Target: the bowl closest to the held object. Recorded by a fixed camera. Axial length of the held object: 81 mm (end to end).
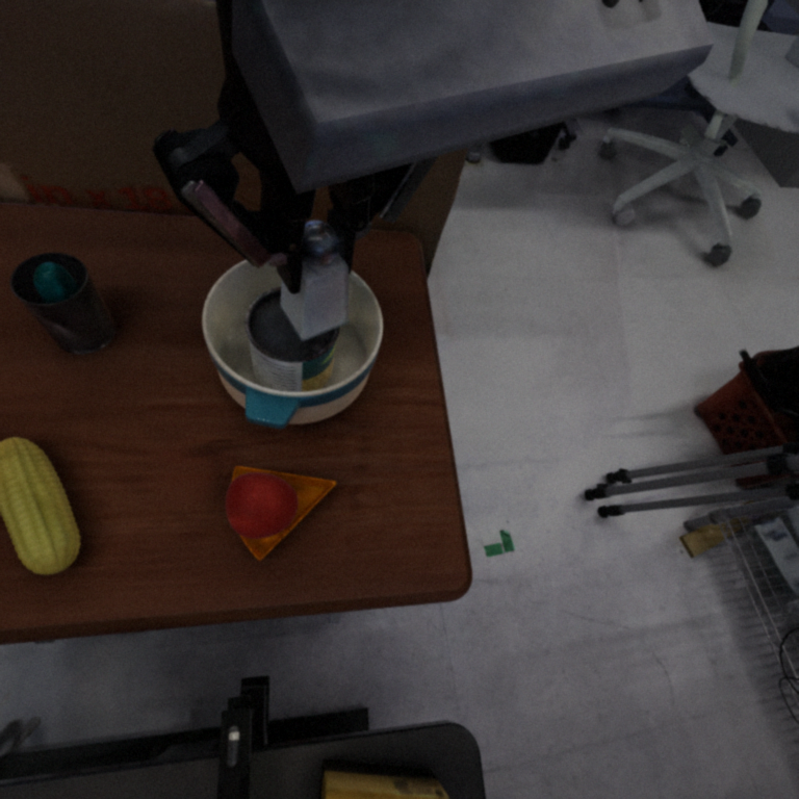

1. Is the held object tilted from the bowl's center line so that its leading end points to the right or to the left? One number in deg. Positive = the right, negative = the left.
1
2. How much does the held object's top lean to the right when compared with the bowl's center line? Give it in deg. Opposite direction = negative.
-1
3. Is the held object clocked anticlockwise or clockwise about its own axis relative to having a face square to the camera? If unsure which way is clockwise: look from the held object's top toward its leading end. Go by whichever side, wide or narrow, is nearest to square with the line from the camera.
anticlockwise
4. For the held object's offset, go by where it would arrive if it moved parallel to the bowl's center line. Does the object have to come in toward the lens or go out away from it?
out
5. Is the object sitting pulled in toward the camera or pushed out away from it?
Pulled in toward the camera, 3 mm.
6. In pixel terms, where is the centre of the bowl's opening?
(296,316)
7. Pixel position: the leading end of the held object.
(314,315)
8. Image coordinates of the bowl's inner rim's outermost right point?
(379,321)
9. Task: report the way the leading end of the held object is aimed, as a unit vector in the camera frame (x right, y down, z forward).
[-0.17, 0.45, 0.87]
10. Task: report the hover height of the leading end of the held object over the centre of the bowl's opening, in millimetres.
7 mm
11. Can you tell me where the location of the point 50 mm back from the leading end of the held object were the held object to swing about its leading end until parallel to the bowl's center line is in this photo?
(317,265)
